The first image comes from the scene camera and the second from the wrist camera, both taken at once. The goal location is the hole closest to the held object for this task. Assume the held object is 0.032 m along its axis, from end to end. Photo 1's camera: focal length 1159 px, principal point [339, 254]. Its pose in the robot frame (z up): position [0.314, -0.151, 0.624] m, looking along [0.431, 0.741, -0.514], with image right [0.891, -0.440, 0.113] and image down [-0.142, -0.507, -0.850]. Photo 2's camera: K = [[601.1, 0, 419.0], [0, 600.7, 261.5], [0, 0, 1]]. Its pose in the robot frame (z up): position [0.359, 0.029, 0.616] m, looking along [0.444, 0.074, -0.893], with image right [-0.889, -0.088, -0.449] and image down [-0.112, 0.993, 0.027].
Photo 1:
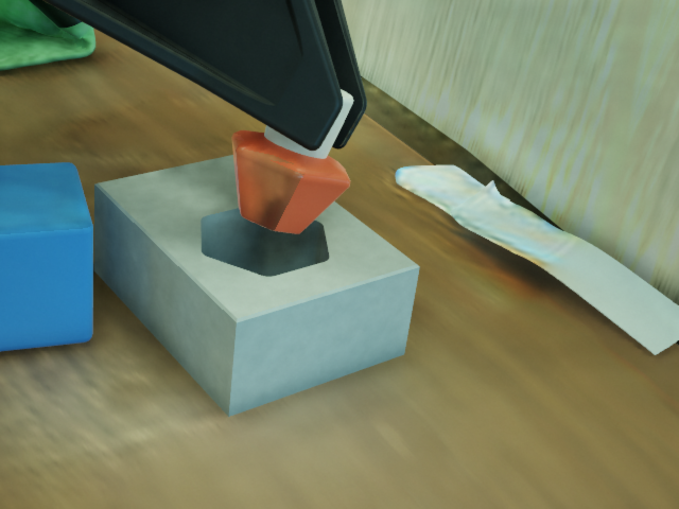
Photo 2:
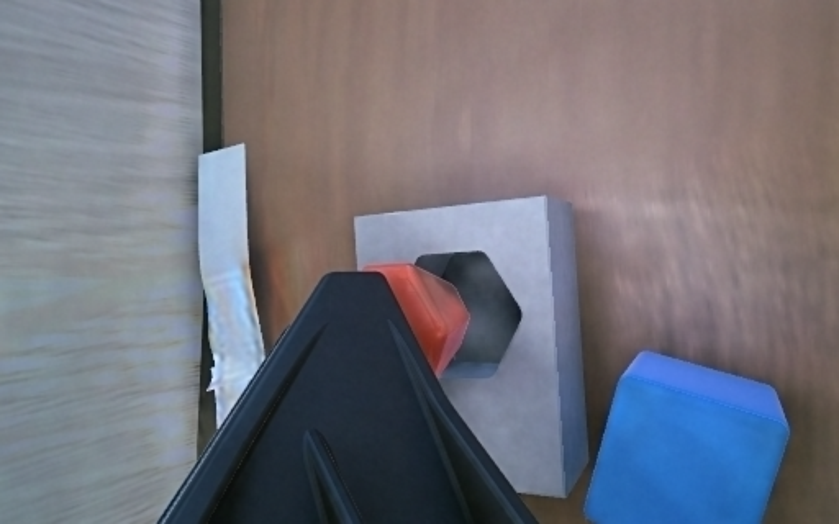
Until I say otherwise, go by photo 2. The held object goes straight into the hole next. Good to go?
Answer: Not yet. Tilt the held object's rear end 21° toward the viewer, pivoting on its leading end. Then slide it straight in.
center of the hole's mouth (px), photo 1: [264, 238]
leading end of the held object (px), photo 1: [268, 221]
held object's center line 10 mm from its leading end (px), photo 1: [283, 179]
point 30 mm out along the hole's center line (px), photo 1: [275, 115]
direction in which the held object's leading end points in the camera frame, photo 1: [-0.34, 0.91, 0.24]
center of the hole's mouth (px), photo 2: [454, 315]
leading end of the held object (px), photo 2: [444, 314]
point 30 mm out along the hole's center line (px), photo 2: [387, 333]
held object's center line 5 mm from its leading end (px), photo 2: [427, 319]
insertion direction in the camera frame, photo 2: [0.45, -0.03, 0.89]
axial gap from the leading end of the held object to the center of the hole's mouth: 0.0046 m
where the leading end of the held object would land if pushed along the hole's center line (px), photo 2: [452, 312]
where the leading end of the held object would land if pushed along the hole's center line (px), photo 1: [267, 239]
